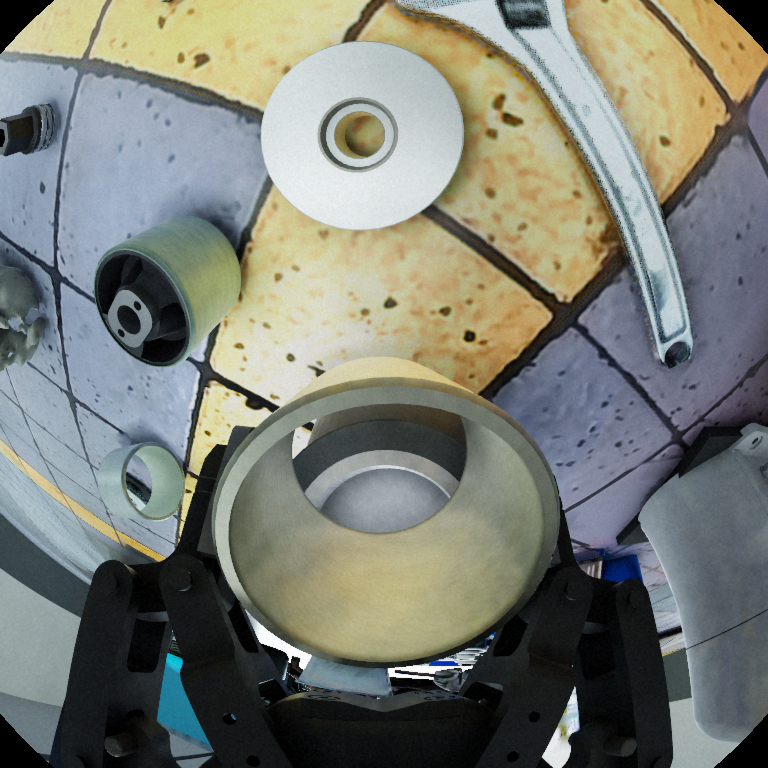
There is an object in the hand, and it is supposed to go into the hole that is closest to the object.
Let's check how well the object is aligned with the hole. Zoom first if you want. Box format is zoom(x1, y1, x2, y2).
zoom(120, 290, 580, 750)
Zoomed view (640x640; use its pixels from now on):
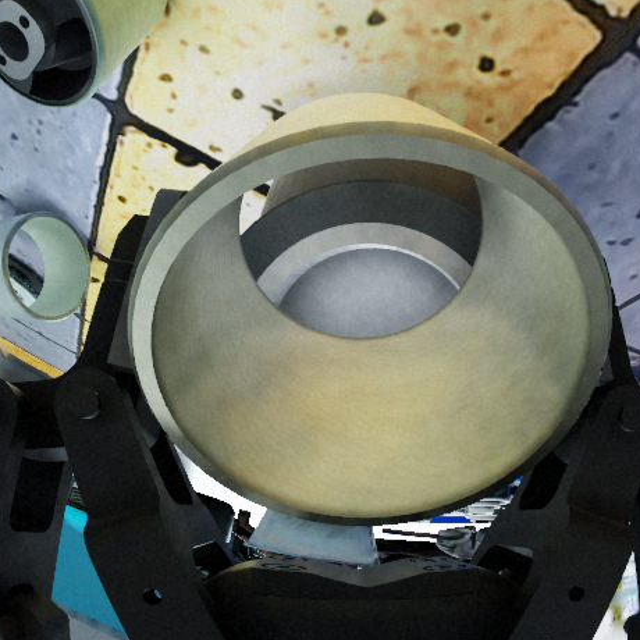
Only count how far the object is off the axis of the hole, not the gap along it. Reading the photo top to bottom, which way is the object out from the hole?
Toward the top
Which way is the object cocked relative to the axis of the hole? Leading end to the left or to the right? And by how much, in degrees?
Left, 7°
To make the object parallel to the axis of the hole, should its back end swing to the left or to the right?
Left
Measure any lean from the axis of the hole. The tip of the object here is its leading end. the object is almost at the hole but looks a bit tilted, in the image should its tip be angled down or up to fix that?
its tip should be angled down.
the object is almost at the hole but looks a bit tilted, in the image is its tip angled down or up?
its tip is angled up.
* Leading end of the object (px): (361, 232)
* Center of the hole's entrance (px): (367, 356)
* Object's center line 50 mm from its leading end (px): (372, 341)
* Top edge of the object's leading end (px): (364, 92)
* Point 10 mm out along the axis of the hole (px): (364, 361)
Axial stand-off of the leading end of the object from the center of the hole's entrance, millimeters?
Can't tell exactly when looking along the axis: about 20 to 36 mm. A look from the side would settle it.
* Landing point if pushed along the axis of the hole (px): (371, 243)
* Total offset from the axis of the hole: 35.0 mm
